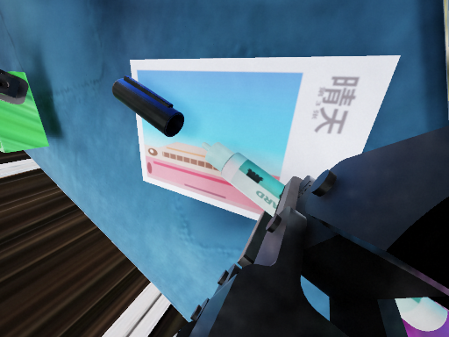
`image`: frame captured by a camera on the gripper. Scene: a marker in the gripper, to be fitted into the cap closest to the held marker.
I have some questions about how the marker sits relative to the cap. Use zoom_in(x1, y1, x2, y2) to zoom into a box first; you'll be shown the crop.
zoom_in(150, 70, 300, 220)
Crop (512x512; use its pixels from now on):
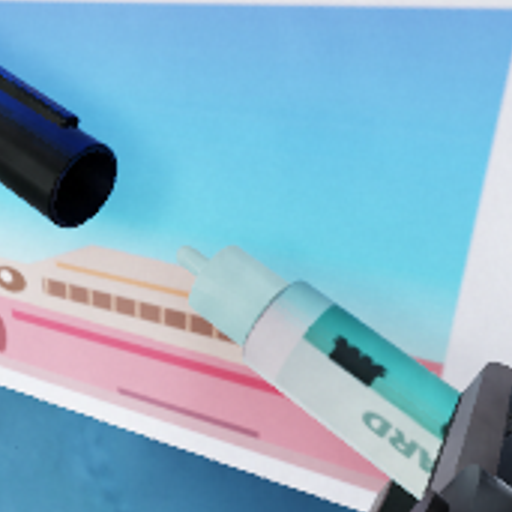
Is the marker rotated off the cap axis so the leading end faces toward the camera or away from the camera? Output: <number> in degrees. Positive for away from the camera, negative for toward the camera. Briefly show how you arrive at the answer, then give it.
If it were straight, the marker would be seen about 67° from end-on
It's seen about 65° from end-on
Its rear end leans 67 - 65 = 2° toward the camera, so its leading end points away from the camera
=> +2
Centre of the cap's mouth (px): (85, 188)
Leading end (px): (178, 250)
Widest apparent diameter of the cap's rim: 81 px
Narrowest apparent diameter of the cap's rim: 46 px
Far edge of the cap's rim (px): (103, 200)
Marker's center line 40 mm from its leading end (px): (378, 399)
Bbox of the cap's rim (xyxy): [55, 151, 113, 223]
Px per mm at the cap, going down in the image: 5.8
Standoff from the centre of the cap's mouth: 20.4 mm
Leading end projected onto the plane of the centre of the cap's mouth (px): (87, 187)
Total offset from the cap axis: 0.4 mm
